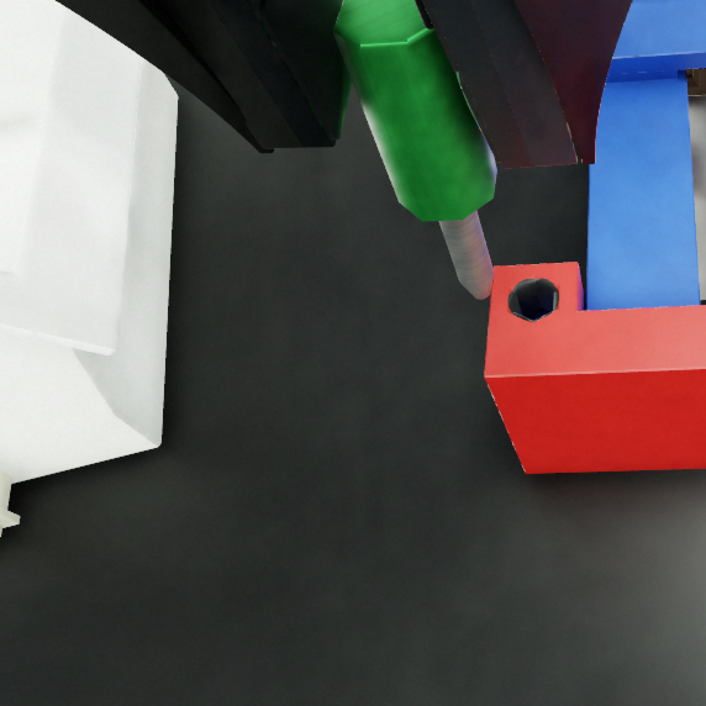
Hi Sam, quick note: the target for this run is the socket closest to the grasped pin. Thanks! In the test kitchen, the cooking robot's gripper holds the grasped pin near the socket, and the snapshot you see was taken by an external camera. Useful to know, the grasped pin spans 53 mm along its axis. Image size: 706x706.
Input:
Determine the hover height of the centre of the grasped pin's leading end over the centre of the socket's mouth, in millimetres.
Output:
6
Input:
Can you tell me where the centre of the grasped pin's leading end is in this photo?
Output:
[482, 293]
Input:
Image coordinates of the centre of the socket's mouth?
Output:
[533, 298]
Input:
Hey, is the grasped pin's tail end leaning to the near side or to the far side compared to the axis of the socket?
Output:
far side
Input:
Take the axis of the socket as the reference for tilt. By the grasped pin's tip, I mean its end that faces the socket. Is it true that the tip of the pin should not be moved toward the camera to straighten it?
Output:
Yes
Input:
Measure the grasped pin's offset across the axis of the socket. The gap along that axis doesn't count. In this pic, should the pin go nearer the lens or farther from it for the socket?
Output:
Farther
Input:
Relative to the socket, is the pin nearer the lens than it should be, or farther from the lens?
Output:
Nearer
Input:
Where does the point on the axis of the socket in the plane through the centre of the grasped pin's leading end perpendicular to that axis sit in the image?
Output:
[527, 276]
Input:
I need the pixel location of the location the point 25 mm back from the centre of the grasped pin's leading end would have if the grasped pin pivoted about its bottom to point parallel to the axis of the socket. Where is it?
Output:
[445, 193]
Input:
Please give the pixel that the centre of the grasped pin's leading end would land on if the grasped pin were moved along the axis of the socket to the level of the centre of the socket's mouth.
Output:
[489, 314]
